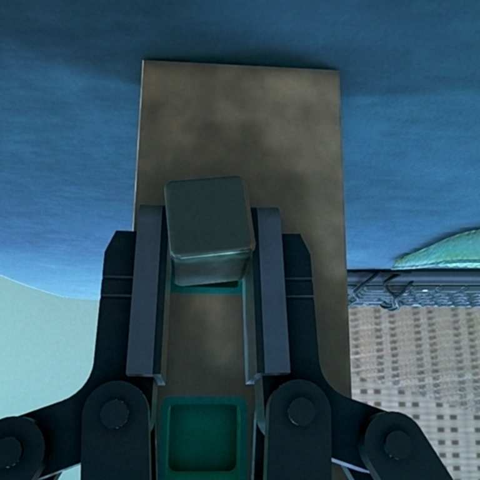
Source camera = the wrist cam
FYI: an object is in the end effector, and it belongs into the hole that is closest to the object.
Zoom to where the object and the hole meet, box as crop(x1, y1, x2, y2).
crop(110, 180, 270, 340)
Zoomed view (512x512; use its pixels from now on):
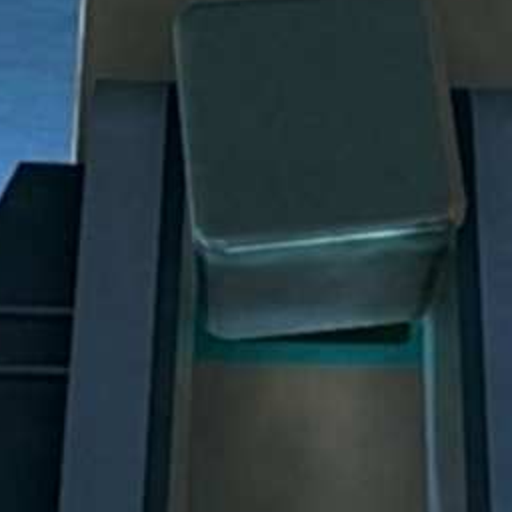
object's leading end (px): (308, 224)
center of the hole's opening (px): (314, 235)
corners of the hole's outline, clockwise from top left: (209, 127), (423, 133), (421, 345), (200, 340)
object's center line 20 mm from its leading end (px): (316, 127)
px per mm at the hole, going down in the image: 11.1
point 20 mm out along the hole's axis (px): (318, 181)
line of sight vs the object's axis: 19°
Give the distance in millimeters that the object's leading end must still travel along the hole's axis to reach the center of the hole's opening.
Hard to tell when looking along the axis: roughly 11 to 27 mm. A look from the side would settle it.
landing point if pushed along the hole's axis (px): (305, 259)
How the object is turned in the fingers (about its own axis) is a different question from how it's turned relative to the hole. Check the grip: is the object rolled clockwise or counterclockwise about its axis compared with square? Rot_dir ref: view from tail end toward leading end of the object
counterclockwise
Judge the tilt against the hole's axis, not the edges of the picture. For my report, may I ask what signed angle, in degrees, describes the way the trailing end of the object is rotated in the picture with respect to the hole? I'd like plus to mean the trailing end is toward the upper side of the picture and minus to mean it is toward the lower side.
+7°
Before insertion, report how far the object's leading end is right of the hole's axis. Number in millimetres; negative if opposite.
-1
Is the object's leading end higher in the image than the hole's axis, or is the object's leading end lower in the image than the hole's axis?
lower
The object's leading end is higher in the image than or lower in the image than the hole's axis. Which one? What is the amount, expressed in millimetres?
lower, 2 mm
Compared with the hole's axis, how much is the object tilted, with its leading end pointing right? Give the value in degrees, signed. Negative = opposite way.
-1
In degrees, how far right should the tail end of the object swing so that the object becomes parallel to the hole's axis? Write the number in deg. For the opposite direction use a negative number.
-1
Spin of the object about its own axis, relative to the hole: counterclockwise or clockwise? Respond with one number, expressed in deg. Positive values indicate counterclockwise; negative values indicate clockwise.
8
